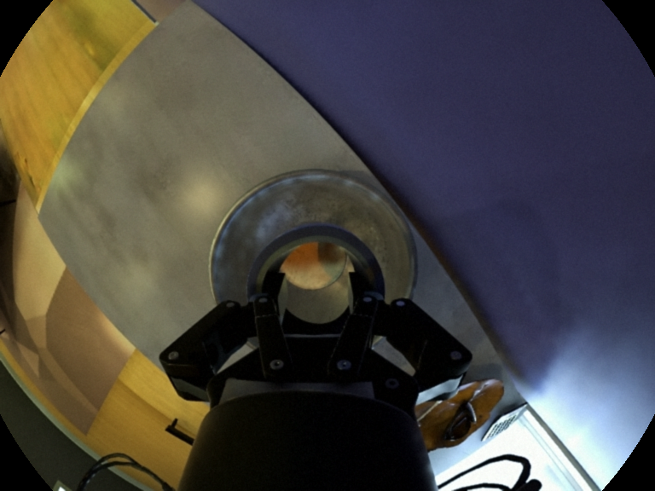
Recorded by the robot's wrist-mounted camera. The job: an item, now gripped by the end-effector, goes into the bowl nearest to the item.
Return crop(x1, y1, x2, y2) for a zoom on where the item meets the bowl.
crop(110, 60, 490, 440)
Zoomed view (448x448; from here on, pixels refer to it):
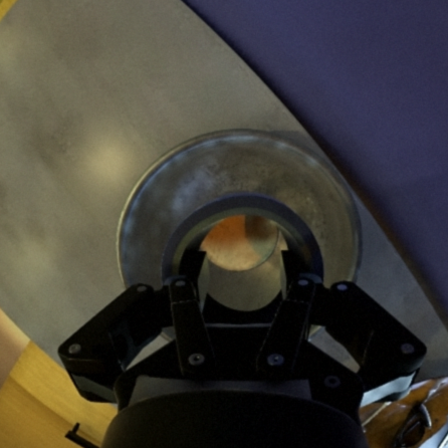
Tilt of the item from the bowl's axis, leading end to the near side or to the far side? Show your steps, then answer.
If it were straight, the item would be seen about 24° from end-on
It's seen about 19° from end-on
Its rear end leans 24 - 19 = 5° to the near side, so its leading end points to the far side
Answer: far side
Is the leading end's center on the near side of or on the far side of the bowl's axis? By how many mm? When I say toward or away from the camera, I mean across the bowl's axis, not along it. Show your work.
Leading end at (243, 267), bowl at (242, 262)
Gap along the axis ≈ 33.6 mm
Pushed straight in, it lands at (241, 250)
Its miss has a component of 12.5 px to the near side
Scale that way ≈ 1.22 px/mm
Offset = 12.5 / 1.22 = 10.2 mm
Answer: near side, 10.2 mm
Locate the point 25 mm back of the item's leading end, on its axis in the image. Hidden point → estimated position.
(245, 281)
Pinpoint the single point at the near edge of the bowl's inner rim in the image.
(227, 137)
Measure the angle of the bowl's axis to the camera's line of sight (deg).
23°
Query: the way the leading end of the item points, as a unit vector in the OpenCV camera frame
[-0.08, -0.16, 0.98]
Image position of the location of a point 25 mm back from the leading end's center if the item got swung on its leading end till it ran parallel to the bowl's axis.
(246, 285)
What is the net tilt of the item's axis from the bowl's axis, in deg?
5°
